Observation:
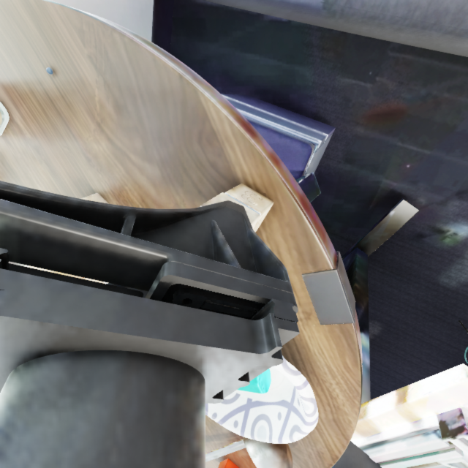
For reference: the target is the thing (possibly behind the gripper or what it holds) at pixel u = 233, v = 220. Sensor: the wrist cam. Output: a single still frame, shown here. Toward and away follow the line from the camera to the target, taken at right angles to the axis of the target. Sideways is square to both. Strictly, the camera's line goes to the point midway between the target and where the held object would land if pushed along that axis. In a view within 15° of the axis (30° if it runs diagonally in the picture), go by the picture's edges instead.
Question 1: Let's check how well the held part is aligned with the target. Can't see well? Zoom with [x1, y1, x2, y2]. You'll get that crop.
[200, 180, 300, 280]
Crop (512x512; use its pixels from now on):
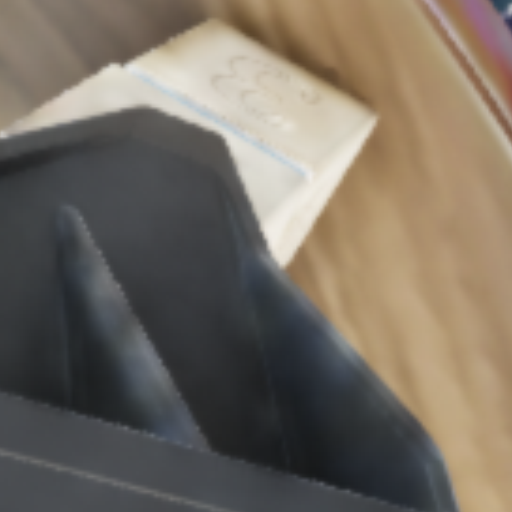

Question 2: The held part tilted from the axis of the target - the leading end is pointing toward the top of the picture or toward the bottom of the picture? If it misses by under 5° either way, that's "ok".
ok

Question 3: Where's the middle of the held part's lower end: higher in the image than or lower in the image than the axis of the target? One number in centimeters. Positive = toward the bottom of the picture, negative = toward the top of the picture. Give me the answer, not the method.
-0.03

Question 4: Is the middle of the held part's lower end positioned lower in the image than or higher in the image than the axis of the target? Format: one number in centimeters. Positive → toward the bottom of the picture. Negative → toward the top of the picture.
-0.03

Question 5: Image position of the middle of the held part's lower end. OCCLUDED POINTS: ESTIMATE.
[169, 204]

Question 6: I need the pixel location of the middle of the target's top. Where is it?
[172, 205]

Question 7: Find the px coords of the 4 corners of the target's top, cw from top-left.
[126, 64], [307, 177], [215, 336], [50, 230]

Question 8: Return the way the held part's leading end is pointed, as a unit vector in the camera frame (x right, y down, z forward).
[0.39, -0.44, 0.81]

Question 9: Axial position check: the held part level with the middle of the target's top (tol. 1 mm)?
yes

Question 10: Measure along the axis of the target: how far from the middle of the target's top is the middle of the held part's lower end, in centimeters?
0.06 cm

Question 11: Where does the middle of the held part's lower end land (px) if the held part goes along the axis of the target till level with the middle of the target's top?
[171, 203]

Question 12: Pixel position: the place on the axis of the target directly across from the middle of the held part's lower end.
[170, 206]
